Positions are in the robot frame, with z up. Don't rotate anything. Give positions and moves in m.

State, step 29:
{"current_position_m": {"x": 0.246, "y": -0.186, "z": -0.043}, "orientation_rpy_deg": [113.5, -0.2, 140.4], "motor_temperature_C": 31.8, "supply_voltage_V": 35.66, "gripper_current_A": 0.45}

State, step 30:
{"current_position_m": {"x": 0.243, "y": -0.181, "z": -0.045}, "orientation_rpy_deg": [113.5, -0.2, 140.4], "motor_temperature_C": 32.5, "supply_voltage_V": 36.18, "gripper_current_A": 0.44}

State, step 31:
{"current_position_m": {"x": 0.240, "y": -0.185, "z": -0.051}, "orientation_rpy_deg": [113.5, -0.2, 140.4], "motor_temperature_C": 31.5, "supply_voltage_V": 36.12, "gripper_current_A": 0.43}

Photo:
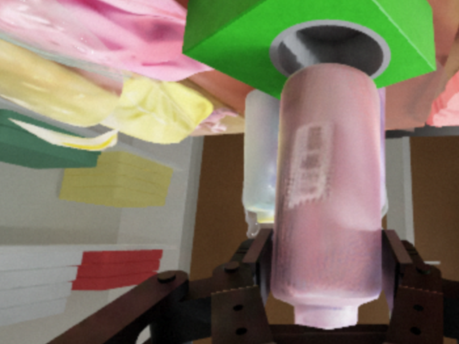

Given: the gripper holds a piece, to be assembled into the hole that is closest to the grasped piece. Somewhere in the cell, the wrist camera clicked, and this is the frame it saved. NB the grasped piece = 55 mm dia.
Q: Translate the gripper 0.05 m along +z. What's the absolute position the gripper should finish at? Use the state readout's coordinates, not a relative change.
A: {"x": 0.240, "y": -0.185, "z": -0.001}
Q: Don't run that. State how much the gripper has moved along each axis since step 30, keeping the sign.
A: {"x": -0.003, "y": -0.004, "z": -0.006}
